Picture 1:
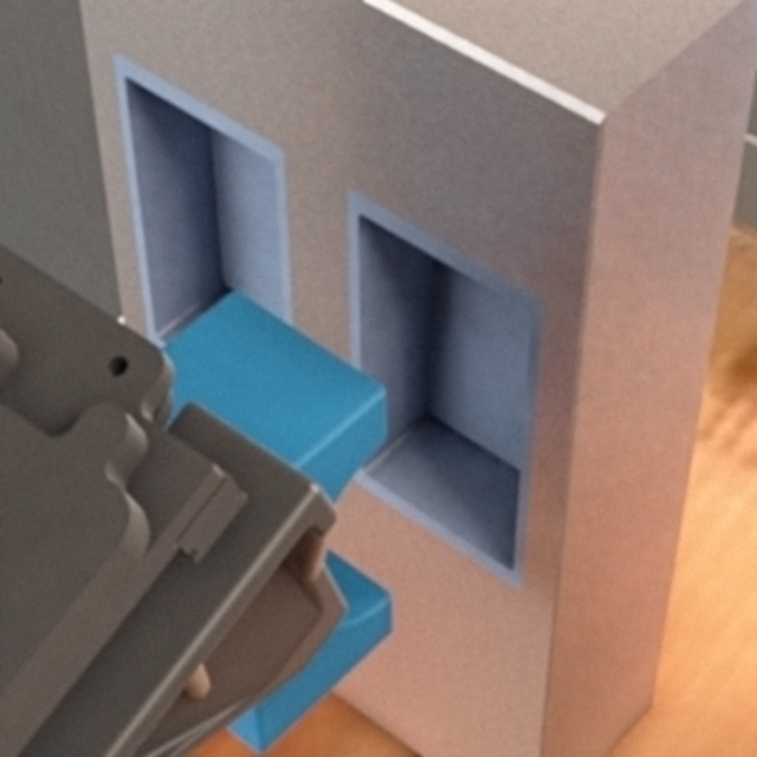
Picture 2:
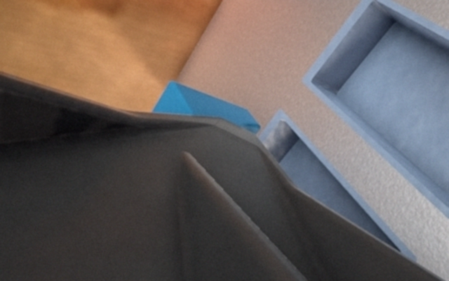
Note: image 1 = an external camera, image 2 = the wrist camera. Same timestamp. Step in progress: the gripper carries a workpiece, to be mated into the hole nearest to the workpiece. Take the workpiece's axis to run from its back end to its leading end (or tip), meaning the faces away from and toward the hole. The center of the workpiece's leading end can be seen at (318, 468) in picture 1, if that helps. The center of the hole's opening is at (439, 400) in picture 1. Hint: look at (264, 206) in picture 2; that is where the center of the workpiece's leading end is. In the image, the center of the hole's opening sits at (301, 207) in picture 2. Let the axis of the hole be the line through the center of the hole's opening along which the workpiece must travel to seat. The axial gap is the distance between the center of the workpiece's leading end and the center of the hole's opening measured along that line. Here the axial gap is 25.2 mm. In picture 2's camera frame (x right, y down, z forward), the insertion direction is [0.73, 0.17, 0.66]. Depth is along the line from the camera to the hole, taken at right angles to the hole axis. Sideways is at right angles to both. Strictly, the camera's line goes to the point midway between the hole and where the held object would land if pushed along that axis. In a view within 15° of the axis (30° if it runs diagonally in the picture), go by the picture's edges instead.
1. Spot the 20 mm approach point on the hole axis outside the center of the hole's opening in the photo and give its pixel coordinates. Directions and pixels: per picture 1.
(356, 473)
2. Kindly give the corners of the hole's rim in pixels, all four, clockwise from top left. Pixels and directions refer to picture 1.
(357, 211), (531, 313), (513, 572), (362, 472)
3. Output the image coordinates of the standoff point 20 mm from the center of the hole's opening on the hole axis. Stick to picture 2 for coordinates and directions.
(263, 205)
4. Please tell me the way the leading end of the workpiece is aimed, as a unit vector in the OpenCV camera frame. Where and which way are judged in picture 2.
[0.73, 0.20, 0.66]
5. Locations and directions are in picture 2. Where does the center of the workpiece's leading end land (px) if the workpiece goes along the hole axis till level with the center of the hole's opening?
(312, 210)
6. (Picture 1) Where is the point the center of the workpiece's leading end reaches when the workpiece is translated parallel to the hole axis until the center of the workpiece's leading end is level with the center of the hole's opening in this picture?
(424, 375)
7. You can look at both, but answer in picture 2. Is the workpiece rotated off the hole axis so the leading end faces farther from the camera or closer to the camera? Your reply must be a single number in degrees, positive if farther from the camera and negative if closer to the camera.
0
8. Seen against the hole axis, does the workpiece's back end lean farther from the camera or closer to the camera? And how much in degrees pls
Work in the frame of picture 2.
0°
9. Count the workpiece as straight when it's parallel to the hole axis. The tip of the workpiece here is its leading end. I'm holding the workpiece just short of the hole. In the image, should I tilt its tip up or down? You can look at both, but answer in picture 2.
Up
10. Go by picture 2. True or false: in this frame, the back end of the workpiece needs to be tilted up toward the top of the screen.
False
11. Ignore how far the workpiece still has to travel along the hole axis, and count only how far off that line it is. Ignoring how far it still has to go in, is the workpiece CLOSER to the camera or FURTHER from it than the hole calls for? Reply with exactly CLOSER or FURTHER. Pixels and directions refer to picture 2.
CLOSER
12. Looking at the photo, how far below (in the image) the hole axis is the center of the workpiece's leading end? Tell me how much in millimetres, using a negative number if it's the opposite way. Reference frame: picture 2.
0.5
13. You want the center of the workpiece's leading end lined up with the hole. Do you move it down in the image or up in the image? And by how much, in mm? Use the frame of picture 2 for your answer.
up, 0.5 mm
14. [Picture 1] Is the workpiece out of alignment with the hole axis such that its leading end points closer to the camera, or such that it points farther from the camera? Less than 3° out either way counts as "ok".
ok
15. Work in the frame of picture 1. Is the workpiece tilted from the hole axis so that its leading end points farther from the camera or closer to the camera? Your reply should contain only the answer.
closer
